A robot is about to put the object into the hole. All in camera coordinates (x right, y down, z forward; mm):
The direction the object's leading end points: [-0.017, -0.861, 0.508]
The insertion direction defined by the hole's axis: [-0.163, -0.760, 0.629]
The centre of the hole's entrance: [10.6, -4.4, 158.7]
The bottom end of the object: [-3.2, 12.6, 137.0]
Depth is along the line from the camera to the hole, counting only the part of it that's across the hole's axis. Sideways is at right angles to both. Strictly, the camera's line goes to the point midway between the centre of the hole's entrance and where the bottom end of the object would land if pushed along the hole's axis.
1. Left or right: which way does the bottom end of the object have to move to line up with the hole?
right
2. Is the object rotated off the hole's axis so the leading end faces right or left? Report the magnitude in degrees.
right, 10°
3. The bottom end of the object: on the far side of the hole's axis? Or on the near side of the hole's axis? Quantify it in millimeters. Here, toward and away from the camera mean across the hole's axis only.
near side, 8.6 mm
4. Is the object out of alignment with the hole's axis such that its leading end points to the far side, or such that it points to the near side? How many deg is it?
near side, 8°
